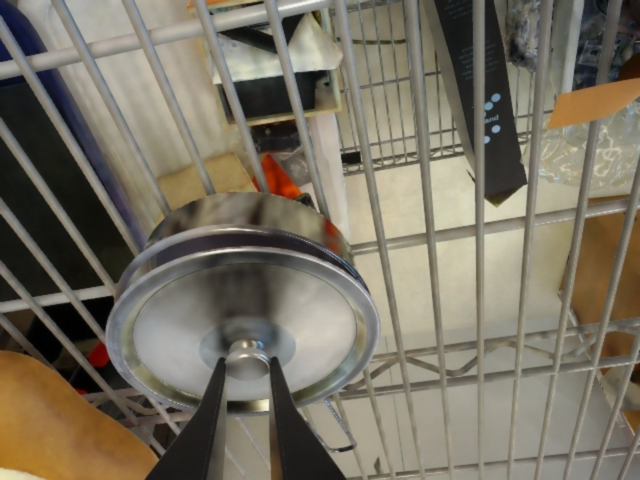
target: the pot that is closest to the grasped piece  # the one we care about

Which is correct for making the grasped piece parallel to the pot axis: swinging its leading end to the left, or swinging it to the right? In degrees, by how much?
5 degrees right
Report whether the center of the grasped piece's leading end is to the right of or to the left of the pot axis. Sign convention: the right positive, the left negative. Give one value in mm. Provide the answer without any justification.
1
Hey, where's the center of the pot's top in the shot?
x=246, y=325
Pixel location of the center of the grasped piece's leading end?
x=247, y=339
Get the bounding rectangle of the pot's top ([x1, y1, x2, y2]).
[113, 228, 375, 394]
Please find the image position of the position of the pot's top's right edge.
x=372, y=335
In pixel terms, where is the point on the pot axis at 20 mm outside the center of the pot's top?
x=241, y=369
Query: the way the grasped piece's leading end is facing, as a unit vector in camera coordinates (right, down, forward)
[-0.11, -0.67, 0.74]
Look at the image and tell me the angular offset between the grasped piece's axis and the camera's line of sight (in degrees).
53
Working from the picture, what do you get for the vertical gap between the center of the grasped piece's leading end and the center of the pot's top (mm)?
7
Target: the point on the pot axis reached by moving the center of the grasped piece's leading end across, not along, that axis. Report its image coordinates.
x=244, y=339
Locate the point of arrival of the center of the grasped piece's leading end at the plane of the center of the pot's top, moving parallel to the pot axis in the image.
x=249, y=324
